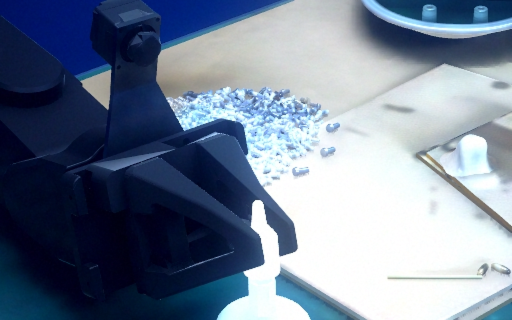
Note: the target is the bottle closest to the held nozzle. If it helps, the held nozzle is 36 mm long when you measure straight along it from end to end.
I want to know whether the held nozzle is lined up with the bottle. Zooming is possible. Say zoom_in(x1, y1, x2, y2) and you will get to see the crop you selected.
zoom_in(200, 170, 340, 310)
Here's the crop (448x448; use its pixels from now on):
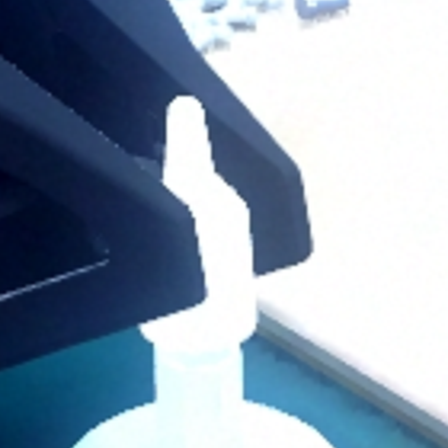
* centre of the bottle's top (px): [198, 348]
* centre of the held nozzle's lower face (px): [197, 322]
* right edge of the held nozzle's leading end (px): [257, 320]
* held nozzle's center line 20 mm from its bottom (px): [194, 201]
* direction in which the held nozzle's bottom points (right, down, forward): [0.02, 0.89, 0.45]
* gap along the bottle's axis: 4 mm
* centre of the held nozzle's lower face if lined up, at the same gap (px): [197, 322]
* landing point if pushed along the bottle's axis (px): [198, 348]

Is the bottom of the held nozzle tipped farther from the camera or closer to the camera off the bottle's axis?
closer

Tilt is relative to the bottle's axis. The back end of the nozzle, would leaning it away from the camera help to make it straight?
No
